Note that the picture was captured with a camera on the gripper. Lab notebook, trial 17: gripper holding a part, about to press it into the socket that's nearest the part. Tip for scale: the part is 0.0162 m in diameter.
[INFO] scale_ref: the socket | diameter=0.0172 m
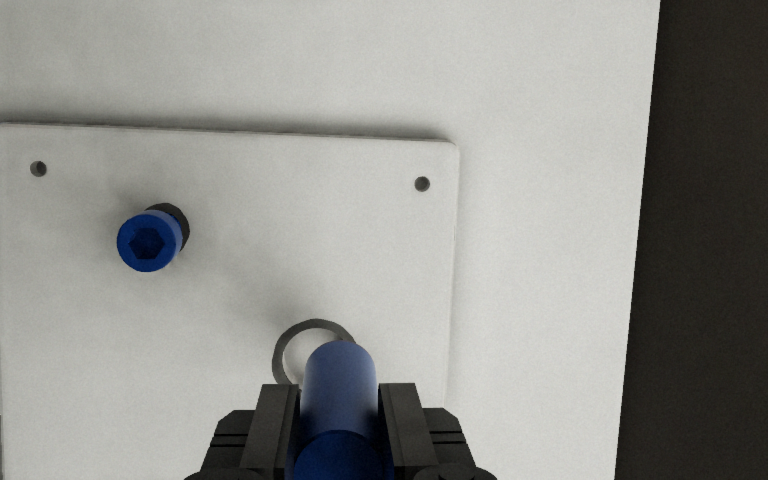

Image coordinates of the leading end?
(340, 373)
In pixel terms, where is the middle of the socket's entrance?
(316, 361)
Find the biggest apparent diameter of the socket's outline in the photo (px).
70 px
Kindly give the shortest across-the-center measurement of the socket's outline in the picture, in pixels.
66 px
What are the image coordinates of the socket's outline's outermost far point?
(315, 394)
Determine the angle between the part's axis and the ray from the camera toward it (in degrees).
21°
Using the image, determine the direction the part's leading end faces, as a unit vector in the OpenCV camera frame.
[-0.04, -0.20, 0.98]
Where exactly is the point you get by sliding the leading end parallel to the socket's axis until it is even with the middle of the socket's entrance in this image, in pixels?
(340, 351)
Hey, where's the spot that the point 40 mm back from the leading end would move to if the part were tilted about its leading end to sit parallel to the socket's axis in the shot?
(340, 445)
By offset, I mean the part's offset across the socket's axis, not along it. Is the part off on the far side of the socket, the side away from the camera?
No
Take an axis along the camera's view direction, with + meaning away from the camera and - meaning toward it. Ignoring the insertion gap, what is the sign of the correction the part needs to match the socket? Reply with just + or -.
+
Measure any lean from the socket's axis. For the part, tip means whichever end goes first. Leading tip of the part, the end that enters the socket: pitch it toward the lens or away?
Away
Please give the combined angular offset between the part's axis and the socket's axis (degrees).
2°
